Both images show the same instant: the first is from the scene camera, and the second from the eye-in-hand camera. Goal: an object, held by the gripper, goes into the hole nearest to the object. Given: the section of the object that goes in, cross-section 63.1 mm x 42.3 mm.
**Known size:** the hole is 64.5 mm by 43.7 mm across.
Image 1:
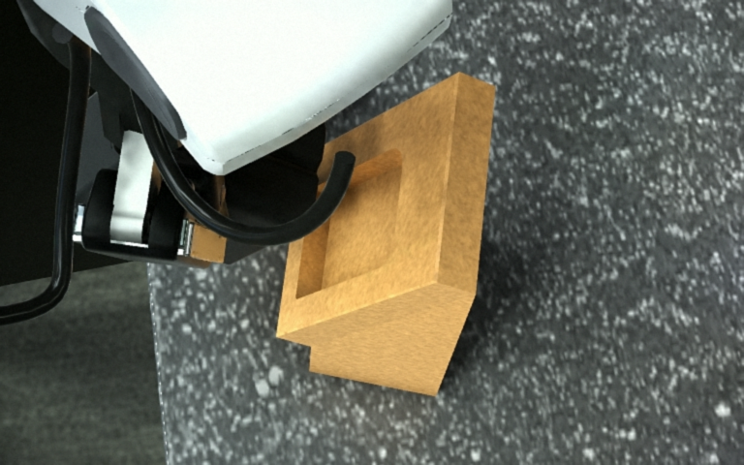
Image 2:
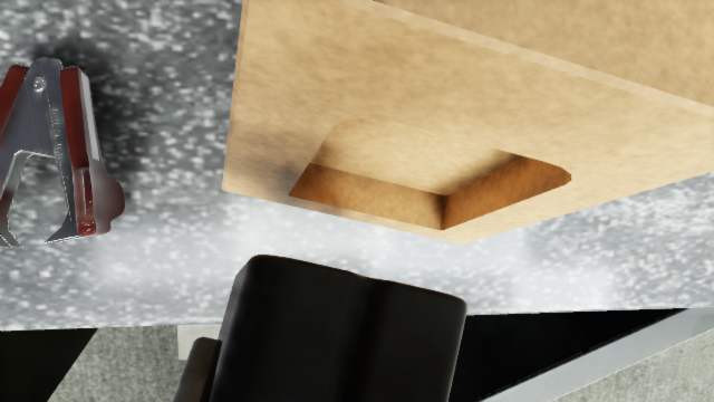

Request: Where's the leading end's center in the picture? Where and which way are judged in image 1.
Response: (279, 192)
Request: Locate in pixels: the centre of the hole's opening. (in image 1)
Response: (348, 223)
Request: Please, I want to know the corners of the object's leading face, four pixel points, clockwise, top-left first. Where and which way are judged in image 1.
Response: (249, 162), (331, 113), (313, 227), (231, 266)
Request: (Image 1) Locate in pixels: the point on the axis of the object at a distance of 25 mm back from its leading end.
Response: (216, 171)
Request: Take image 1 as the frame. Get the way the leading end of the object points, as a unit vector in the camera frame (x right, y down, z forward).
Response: [0.84, 0.29, 0.45]
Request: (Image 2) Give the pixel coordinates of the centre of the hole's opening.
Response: (407, 187)
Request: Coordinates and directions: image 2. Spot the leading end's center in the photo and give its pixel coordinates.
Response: (335, 282)
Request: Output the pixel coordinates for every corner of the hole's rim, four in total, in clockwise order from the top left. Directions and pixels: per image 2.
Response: (344, 108), (592, 174), (441, 231), (287, 195)
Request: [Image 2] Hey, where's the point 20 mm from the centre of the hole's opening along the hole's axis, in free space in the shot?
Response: (393, 279)
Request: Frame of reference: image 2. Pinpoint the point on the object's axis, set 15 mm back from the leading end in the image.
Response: (321, 349)
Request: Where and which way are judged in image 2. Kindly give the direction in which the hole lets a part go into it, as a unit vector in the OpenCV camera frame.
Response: [0.17, -0.95, 0.24]
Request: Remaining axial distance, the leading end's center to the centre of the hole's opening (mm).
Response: 21 mm
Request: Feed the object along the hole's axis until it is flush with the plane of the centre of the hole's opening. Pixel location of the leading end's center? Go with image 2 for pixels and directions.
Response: (351, 191)
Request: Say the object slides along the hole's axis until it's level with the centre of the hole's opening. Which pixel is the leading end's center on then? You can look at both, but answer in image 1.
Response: (331, 209)
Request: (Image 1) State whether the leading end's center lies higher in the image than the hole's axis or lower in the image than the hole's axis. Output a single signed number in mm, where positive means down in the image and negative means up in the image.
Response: -3
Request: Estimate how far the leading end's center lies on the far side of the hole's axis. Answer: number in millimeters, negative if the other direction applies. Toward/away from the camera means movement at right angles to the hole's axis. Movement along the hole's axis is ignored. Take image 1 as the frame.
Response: 16
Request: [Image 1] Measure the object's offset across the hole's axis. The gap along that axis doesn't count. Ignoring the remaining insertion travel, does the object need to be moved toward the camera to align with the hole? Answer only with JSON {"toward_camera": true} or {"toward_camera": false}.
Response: {"toward_camera": true}
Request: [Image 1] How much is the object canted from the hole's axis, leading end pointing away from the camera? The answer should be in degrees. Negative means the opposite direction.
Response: -1
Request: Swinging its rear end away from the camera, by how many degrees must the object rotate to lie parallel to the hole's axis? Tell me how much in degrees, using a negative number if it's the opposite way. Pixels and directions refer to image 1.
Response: -1
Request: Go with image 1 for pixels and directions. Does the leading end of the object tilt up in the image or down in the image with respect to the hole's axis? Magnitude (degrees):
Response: Down, 1 degree
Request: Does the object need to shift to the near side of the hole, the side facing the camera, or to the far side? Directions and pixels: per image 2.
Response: near
